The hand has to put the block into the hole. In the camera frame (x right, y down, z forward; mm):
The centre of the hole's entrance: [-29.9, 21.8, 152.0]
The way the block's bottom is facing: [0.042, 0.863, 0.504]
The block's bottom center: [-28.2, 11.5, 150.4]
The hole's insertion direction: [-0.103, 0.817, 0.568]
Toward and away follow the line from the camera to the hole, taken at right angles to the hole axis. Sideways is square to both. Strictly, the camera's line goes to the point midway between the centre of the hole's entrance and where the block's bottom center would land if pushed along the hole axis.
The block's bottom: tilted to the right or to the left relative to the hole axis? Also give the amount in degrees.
right, 7 degrees
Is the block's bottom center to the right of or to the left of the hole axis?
right
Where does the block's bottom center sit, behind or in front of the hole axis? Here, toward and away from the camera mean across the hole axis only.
behind
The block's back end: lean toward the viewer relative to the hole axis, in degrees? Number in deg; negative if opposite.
-6
